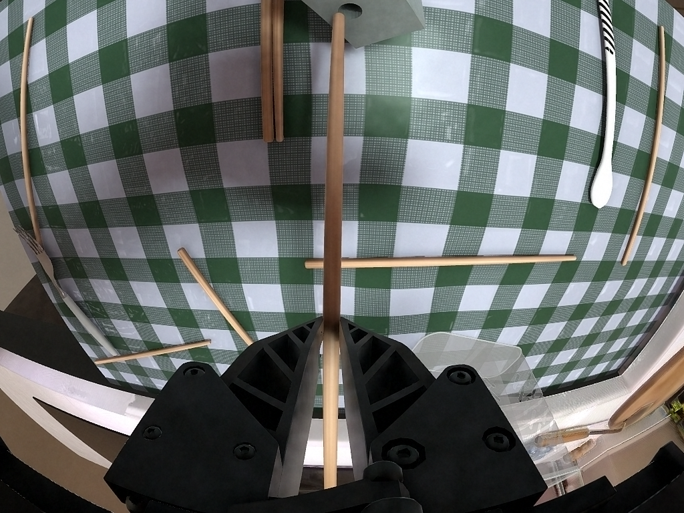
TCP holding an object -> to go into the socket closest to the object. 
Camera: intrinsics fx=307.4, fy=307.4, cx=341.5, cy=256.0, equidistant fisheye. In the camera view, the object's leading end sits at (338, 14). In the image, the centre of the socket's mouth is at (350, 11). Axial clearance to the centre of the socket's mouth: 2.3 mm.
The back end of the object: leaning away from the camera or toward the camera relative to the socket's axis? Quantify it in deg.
9° away
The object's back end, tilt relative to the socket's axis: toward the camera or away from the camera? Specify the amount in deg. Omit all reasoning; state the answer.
9° away
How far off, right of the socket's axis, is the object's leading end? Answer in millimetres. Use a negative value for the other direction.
-4.3
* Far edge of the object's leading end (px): (338, 17)
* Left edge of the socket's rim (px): (337, 11)
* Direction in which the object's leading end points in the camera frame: [0.02, -0.99, -0.16]
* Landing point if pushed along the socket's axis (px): (339, 10)
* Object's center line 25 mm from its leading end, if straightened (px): (337, 61)
